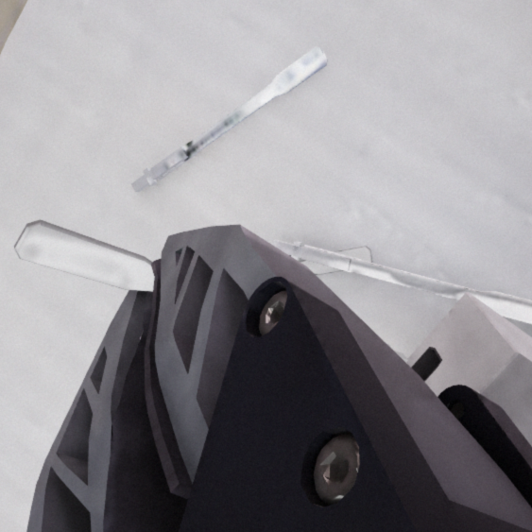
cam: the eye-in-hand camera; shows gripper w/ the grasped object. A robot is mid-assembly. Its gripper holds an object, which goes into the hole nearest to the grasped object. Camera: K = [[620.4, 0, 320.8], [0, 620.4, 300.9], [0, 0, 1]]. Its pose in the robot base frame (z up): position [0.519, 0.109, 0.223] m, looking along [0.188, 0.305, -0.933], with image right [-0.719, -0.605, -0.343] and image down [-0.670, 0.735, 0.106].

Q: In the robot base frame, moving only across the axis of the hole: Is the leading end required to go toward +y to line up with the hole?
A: no
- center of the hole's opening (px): (421, 370)
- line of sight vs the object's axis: 38°

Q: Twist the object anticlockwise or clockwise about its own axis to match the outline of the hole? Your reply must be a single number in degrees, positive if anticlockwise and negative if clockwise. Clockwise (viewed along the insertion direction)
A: 2

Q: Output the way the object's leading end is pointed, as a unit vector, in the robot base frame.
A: [-0.53, -0.01, -0.85]

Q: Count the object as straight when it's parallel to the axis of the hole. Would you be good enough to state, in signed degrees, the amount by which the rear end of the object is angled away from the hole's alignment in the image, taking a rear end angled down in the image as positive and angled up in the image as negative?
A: +9°

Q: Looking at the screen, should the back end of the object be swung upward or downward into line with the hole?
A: upward
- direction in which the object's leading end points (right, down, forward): [0.68, 0.26, 0.69]

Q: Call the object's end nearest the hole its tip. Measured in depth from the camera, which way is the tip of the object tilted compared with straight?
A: Away from the camera

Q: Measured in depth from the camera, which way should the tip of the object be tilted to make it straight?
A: Toward the camera

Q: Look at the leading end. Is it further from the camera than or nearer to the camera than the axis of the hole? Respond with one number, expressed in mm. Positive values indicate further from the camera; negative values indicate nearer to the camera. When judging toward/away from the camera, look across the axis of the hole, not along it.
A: 6.4

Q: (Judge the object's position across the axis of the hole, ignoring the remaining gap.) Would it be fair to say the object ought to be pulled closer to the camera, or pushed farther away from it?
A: pulled

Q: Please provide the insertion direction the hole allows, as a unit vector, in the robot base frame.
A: [-0.83, 0.00, -0.56]

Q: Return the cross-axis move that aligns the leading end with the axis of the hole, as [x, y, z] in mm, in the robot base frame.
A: [-3.2, -3.1, 4.7]

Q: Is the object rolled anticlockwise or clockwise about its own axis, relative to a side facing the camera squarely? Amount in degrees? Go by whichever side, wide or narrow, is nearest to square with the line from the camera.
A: clockwise, 30°
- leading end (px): (401, 361)
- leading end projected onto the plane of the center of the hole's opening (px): (408, 366)
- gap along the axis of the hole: 2.9 mm
